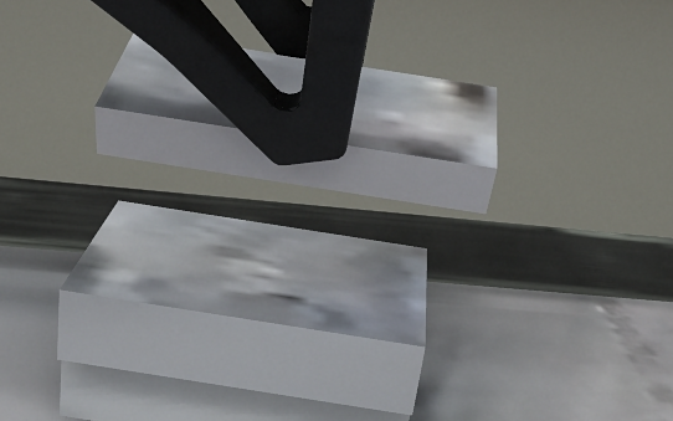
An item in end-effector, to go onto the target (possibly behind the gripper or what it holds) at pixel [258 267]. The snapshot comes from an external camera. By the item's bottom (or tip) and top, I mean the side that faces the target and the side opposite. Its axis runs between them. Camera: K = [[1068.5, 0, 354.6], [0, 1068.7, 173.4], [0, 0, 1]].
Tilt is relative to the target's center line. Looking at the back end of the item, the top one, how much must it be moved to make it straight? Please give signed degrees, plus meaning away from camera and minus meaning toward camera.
+15°
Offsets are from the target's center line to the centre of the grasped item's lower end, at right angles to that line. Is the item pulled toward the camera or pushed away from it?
pulled
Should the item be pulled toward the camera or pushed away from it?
pushed
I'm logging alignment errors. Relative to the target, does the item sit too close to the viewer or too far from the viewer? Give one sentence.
It sits too close to the viewer.
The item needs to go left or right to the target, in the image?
Left
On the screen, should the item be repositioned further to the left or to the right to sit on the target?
It should be repositioned further to the left.
